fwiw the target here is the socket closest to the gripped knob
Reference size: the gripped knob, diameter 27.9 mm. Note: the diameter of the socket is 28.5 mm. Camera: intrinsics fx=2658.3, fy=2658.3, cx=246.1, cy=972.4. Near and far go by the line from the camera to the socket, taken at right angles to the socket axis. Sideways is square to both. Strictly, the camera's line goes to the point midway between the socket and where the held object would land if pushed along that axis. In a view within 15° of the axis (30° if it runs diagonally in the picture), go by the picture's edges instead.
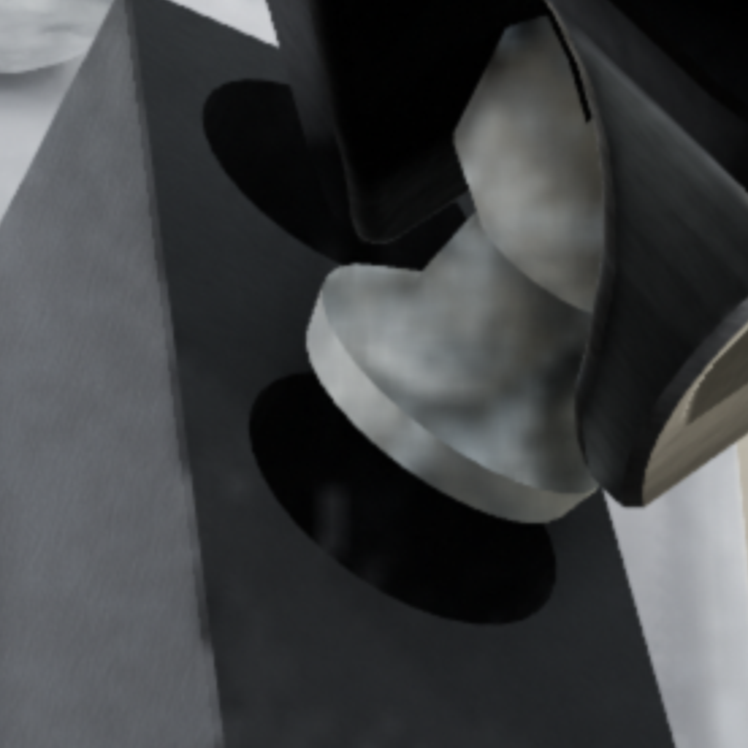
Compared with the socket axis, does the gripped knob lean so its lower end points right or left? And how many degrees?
Left, 1°
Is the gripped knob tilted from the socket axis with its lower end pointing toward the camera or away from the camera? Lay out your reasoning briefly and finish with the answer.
Lower end at (441, 414)
20 mm back along its center line: (582, 216)
If it were straight, that would be at (573, 222)
The difference has a component of 10.9 px away from the camera
At about 5.33 px/mm, that's 10.9 / 5.33 = 2.0 mm
Its top leans asin(2.0 / 20) = 6° that way, so its lower end points toward the camera
Answer: Toward
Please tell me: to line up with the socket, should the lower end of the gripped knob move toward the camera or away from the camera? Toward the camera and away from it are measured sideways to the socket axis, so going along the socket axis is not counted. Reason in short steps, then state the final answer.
Lower end at (441, 414), socket at (405, 495)
Gap along the axis ≈ 3.6 mm
Pushed straight in, it lands at (419, 446)
Its miss has a component of 47.1 px away from the camera
Scale that way ≈ 6.11 px/mm
Offset = 47.1 / 6.11 = 7.7 mm
Answer: Toward
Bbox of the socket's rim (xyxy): [248, 372, 555, 624]
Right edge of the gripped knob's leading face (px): (572, 510)
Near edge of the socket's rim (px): (352, 573)
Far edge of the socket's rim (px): (453, 424)
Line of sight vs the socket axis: 60°
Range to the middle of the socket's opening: 21.8 cm
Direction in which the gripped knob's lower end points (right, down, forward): [-0.51, 0.65, 0.56]
